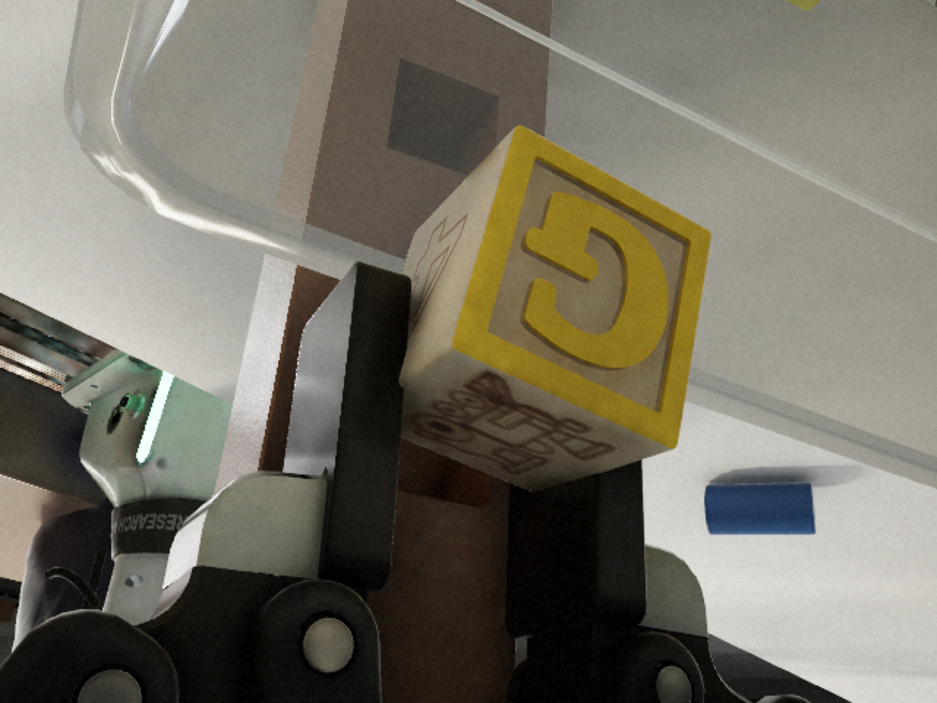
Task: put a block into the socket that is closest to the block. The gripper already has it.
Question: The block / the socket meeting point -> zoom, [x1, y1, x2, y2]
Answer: [120, 160, 640, 680]
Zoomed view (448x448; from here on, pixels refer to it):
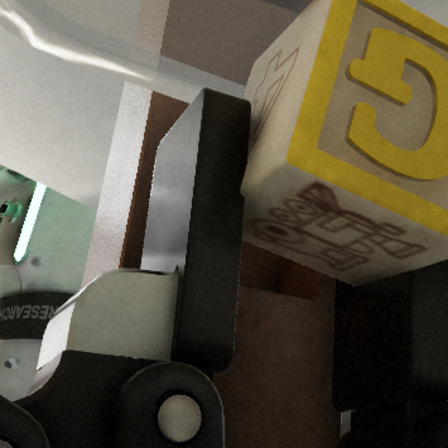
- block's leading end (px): [305, 174]
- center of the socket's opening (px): [252, 206]
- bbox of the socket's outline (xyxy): [162, 112, 329, 302]
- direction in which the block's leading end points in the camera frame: [-0.44, 0.29, 0.85]
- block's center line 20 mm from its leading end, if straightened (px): [367, 123]
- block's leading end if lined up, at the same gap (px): [298, 166]
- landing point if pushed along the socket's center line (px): [258, 212]
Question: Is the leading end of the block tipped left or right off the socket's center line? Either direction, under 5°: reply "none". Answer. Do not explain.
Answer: none
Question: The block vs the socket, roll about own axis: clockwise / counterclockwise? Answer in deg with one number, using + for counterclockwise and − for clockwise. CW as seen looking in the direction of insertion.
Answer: -8.9
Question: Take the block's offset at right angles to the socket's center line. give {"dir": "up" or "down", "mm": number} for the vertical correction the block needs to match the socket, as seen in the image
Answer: {"dir": "up", "mm": 1.0}
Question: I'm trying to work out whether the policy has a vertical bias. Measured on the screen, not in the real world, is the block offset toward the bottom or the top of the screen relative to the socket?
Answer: Bottom
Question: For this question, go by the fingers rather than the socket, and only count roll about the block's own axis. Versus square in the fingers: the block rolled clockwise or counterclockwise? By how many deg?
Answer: 10.6° clockwise
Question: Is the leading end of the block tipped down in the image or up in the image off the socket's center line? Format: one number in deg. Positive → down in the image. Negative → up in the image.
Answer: -4.0
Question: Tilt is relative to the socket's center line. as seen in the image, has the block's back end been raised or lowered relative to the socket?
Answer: it's been lowered.
